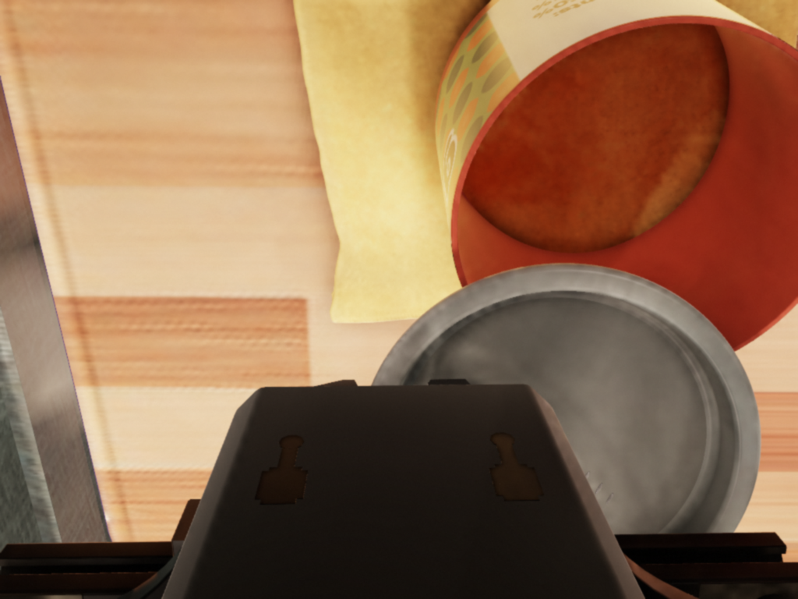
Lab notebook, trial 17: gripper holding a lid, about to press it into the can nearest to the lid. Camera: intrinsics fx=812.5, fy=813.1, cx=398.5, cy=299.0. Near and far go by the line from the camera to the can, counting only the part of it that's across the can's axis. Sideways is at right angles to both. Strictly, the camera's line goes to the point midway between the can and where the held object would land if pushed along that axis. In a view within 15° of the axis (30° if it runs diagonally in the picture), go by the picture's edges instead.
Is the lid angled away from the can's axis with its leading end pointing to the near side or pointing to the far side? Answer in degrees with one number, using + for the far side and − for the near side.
15
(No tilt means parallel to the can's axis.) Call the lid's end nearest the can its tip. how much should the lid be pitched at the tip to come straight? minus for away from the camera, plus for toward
+15°
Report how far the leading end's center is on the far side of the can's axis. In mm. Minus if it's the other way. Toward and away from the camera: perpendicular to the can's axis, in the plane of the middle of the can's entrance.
29
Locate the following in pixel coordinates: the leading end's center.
(551, 441)
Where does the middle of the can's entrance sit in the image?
(649, 222)
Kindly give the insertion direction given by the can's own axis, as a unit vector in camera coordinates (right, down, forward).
[-0.01, -0.52, 0.86]
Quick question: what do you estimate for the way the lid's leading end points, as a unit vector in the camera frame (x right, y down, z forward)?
[0.06, -0.29, 0.96]
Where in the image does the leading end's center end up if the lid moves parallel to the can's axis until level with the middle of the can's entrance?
(543, 408)
